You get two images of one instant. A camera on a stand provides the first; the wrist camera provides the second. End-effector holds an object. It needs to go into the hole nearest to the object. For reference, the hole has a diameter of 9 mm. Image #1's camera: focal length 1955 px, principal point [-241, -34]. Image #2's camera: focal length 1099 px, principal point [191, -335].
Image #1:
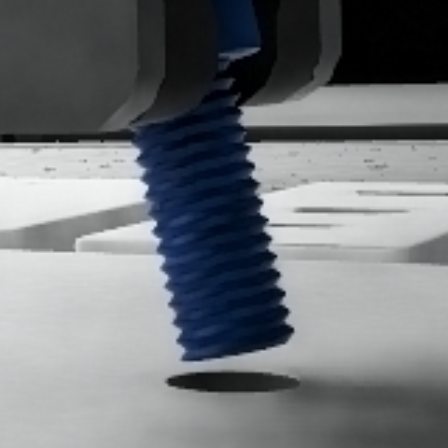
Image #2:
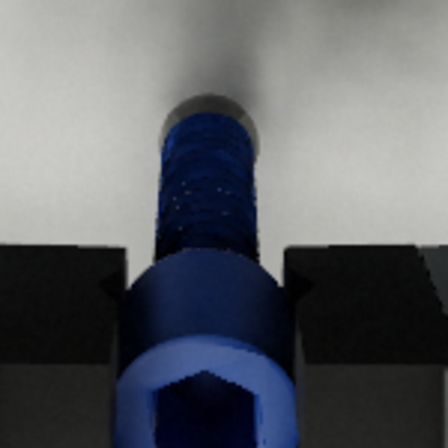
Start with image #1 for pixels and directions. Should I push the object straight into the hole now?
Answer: Not yet. Tilt the object's tail end 10.7° right and 4.2° towards the camera, pivoting on its leading end. Then slide it straight in.
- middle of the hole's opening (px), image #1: [232, 380]
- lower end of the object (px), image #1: [238, 350]
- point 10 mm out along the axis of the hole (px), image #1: [226, 238]
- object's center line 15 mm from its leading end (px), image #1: [190, 141]
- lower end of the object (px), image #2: [207, 149]
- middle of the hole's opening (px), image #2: [209, 144]
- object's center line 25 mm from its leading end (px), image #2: [205, 378]
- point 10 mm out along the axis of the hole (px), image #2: [208, 195]
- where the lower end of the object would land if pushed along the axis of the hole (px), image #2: [207, 139]
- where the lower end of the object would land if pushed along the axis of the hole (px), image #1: [239, 380]
